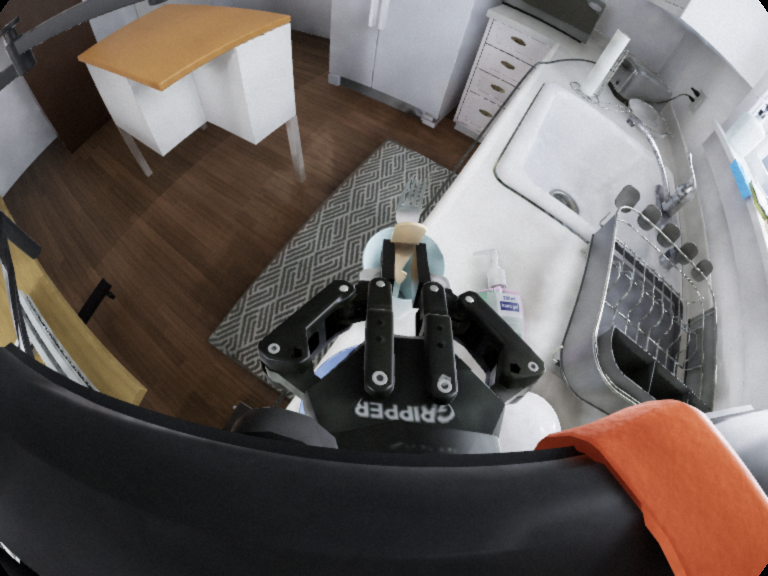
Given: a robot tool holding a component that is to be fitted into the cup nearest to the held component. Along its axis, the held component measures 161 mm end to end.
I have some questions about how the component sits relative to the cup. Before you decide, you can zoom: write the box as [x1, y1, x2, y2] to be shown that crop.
[280, 150, 520, 390]
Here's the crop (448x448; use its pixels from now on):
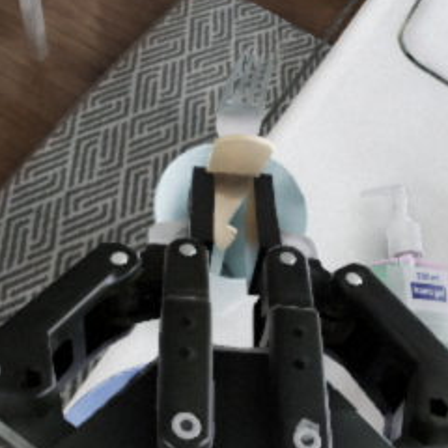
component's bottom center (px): x=200, y=246
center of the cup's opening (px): x=233, y=207
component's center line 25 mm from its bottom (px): x=204, y=236
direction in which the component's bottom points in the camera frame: [-0.07, 0.17, 0.98]
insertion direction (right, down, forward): [-0.12, 0.40, 0.91]
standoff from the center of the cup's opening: 2.9 mm
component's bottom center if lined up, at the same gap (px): x=233, y=205
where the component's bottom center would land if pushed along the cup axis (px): x=199, y=248
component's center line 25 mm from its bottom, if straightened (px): x=207, y=225
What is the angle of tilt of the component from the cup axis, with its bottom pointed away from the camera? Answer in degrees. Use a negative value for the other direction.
14
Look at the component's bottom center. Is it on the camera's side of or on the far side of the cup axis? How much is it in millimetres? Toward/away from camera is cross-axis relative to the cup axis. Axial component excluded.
camera's side, 30.9 mm
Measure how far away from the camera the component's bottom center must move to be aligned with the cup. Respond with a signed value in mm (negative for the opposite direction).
30.9
